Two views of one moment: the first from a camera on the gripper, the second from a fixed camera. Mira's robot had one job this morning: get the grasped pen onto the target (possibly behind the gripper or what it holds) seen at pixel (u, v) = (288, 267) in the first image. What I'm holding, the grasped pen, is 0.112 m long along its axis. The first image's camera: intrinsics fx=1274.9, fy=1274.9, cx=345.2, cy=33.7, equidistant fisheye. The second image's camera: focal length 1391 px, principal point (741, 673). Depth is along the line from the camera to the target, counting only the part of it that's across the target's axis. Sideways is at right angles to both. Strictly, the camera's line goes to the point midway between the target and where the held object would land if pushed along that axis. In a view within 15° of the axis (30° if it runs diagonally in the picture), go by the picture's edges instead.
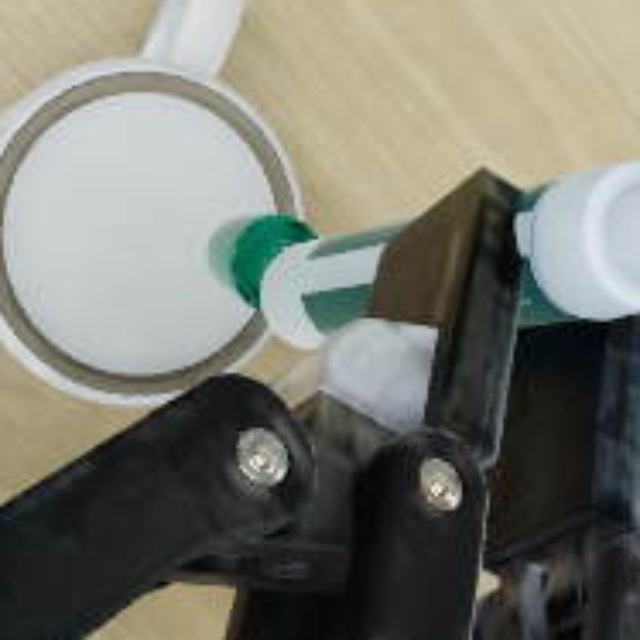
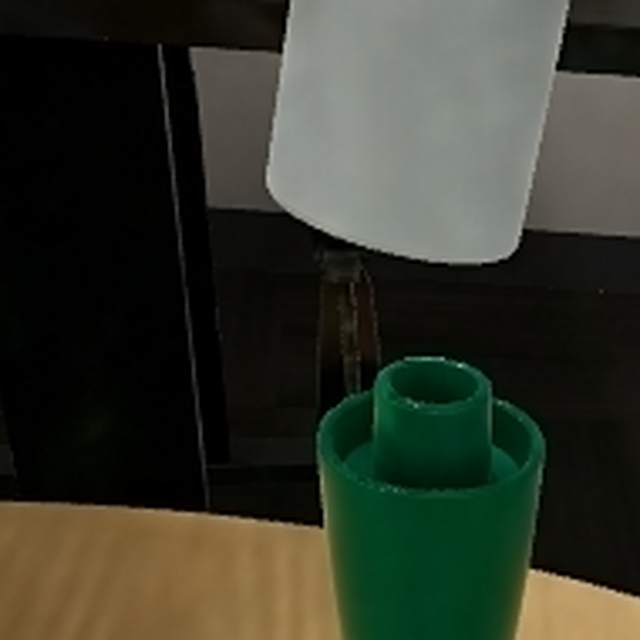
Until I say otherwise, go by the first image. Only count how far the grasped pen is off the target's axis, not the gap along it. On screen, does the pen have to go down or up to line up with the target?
Up

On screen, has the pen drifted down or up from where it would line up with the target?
Down

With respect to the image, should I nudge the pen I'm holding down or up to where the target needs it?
up

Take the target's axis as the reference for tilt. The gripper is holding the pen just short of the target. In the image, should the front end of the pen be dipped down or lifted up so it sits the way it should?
up

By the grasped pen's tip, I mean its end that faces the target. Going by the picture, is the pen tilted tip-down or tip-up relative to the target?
tip-down
